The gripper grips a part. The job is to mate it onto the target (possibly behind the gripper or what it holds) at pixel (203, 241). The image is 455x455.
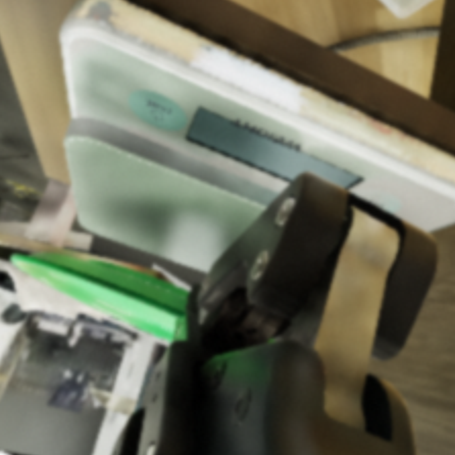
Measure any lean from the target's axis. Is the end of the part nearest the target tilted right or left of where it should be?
right

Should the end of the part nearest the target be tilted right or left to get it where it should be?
left
